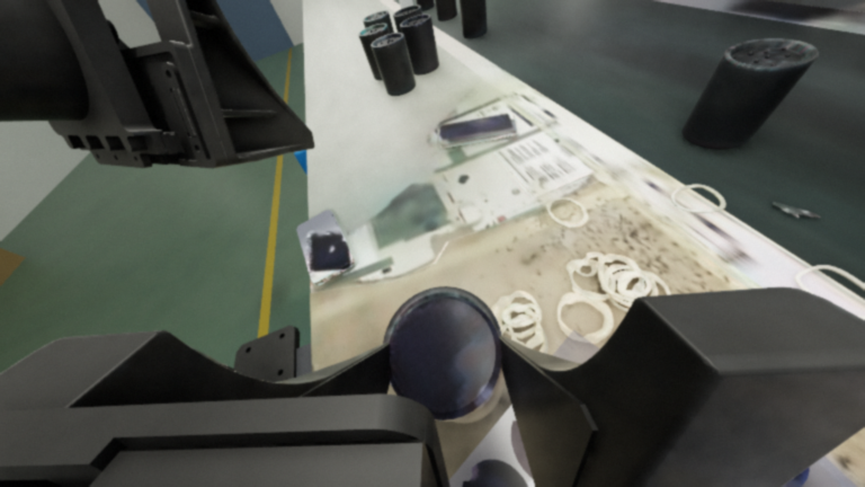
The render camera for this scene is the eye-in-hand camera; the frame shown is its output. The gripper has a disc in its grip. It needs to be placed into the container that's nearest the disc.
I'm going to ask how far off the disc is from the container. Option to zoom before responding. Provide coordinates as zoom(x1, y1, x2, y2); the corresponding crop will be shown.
zoom(340, 200, 610, 470)
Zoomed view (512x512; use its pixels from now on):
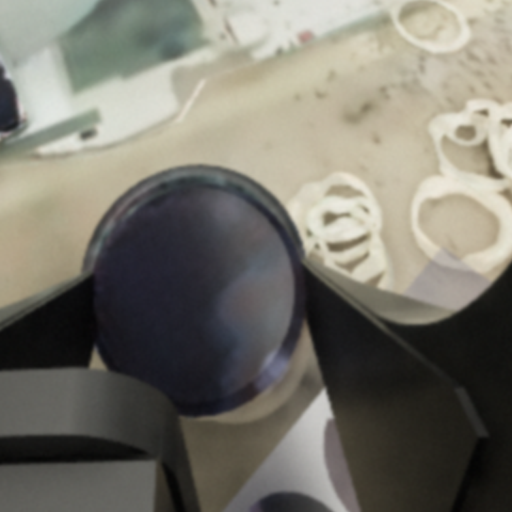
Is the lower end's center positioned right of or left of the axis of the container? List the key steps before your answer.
Lower end at (199, 295), container at (188, 267)
Gap along the axis ≈ 8.6 mm
Pushed straight in, it lands at (205, 302)
Its miss has a component of 16.0 px right
Scale that way ≈ 3.25 px/mm
Offset = 16.0 / 3.25 = 4.9 mm
=> right
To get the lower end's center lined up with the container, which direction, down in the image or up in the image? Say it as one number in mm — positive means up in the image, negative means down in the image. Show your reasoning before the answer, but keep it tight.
Lower end at (199, 295), container at (188, 267)
Gap along the axis ≈ 8.6 mm
Pushed straight in, it lands at (205, 302)
Its miss has a component of 35.9 px down in the image
Scale that way ≈ 3.44 px/mm
Offset = 35.9 / 3.44 = 10.4 mm
=> 10.4
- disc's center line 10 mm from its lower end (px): (192, 286)
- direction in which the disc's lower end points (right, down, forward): [0.23, 0.57, 0.79]
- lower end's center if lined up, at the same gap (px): (182, 258)
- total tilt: 1 degree
